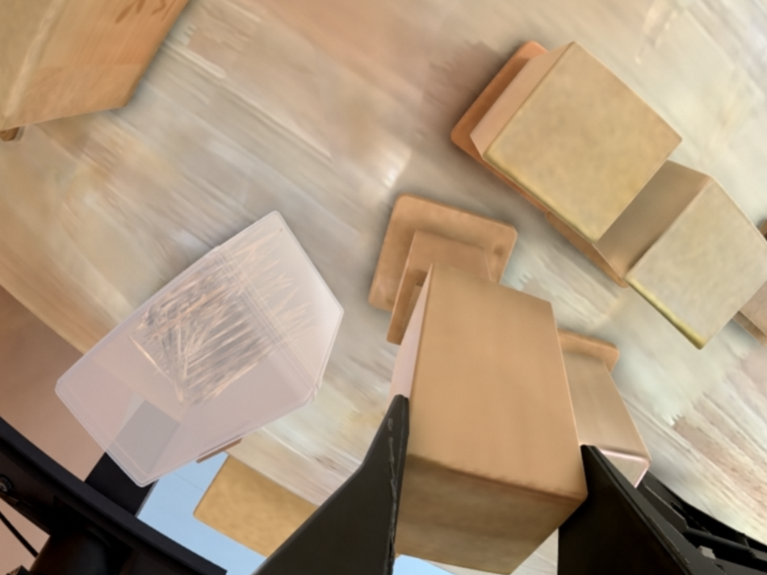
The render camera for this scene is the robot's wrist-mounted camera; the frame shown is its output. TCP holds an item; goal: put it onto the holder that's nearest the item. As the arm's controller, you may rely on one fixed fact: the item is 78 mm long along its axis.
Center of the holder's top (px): (438, 317)
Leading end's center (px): (471, 330)
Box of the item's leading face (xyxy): [395, 260, 553, 389]
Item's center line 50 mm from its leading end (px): (468, 439)
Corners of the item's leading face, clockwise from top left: (432, 260), (553, 301), (502, 389), (395, 357)
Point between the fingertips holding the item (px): (503, 417)
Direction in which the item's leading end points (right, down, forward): [0.03, -0.62, 0.79]
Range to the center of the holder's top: 17.6 cm
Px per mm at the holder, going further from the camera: 2.5
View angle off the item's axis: 35.7°
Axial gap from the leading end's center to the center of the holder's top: 6.3 mm
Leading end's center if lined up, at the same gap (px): (438, 325)
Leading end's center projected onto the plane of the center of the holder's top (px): (470, 322)
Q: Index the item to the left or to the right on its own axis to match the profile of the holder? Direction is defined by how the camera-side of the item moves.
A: Left
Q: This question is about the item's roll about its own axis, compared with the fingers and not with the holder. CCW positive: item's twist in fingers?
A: -1.6°
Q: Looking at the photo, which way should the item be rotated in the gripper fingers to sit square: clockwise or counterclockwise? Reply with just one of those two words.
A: counterclockwise
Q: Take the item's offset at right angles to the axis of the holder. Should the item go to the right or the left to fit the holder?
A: It should go to the left.
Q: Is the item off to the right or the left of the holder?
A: It's off to the right.
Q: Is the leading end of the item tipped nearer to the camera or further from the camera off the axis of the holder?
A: Nearer
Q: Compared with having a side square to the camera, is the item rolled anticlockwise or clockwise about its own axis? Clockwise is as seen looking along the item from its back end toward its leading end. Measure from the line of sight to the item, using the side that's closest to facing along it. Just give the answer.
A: Clockwise
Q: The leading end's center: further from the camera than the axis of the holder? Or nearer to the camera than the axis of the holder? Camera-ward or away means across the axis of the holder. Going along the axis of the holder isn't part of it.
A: Further
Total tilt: 9.3°
